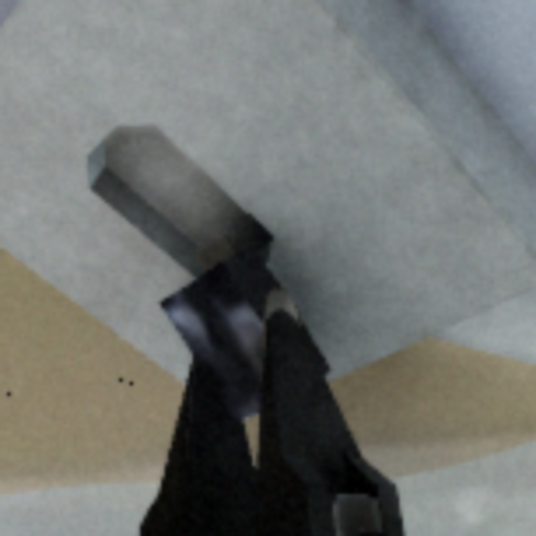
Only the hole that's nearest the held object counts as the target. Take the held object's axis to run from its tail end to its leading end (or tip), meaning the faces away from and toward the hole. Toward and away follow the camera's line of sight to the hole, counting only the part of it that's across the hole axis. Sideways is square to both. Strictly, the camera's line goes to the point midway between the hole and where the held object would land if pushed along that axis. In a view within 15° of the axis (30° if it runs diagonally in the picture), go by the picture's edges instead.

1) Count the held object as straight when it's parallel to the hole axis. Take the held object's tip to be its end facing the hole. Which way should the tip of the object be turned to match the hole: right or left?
Left
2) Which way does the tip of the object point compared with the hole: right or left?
Right
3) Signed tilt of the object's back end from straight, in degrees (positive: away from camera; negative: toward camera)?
-7.1°
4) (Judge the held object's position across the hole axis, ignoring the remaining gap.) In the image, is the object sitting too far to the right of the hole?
Yes
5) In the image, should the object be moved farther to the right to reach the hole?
No
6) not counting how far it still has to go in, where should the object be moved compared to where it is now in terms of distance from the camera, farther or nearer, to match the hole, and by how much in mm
nearer, 9.8 mm
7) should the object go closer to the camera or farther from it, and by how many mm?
closer to the camera, 9.8 mm
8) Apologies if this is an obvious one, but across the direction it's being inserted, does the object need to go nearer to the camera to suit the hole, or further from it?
nearer
